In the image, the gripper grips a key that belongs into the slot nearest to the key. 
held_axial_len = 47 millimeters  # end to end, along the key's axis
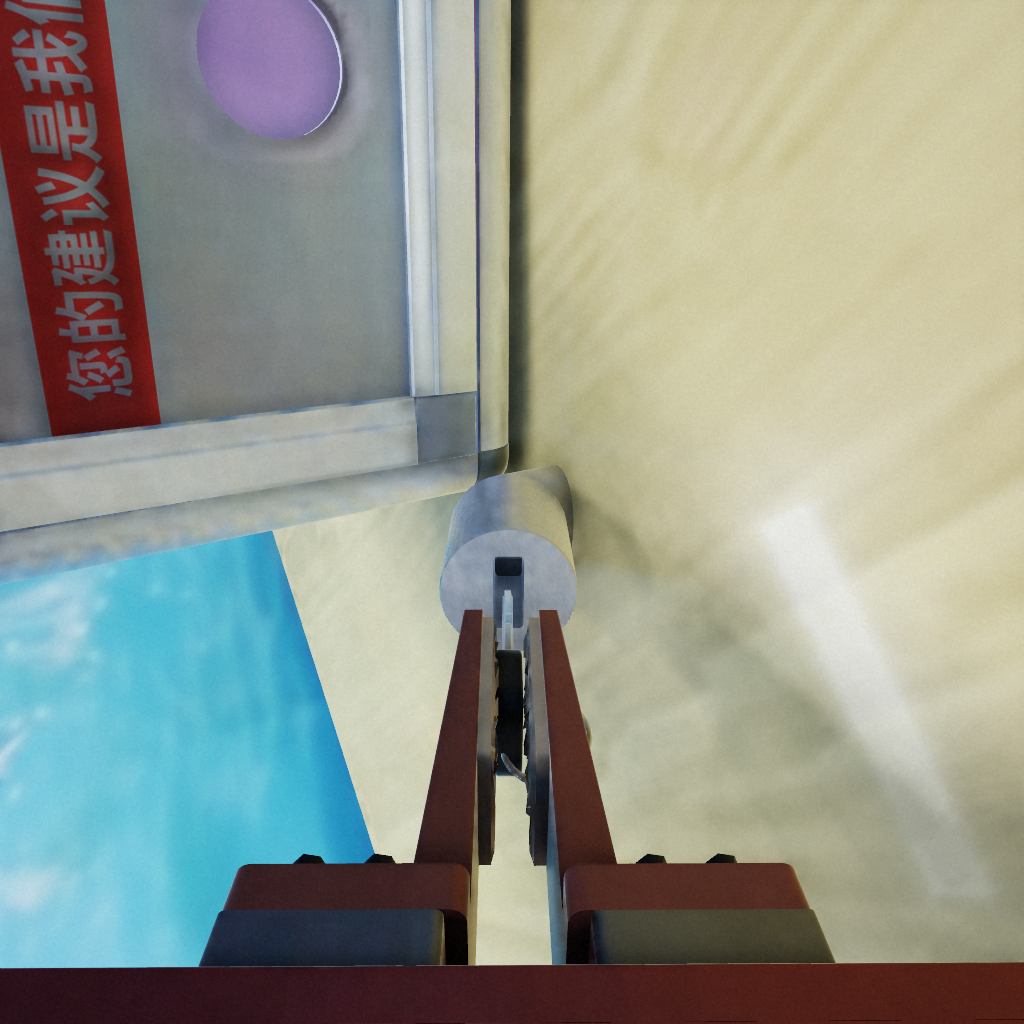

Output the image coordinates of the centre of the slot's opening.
x=508, y=593
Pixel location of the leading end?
x=507, y=591
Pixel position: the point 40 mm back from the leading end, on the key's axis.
x=508, y=733
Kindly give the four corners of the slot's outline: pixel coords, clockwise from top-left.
x=492, y=556, x=524, y=556, x=523, y=628, x=493, y=627
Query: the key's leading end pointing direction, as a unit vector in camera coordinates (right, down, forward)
[-0.01, -0.55, 0.83]
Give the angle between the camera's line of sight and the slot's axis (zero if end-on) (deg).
27°
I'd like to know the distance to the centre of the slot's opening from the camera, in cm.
18.0 cm
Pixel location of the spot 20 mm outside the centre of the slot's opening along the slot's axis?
x=508, y=638
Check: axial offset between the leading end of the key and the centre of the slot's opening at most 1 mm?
Yes
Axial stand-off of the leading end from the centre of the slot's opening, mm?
0.3 mm
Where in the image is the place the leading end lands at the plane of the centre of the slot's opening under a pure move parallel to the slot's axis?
x=507, y=590
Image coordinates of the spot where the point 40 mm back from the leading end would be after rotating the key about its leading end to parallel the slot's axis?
x=507, y=694
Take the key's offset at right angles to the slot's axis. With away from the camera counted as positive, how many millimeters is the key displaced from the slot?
-0.6 mm
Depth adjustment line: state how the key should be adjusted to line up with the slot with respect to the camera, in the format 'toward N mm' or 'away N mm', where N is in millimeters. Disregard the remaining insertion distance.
away 0.6 mm
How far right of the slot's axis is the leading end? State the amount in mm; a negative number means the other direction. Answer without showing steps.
-0.2
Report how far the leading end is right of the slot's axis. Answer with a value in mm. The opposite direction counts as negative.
-0.2
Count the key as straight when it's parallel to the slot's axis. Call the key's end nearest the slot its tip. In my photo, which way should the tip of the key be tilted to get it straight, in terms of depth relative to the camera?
Away from the camera
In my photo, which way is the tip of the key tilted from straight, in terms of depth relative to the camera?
Toward the camera
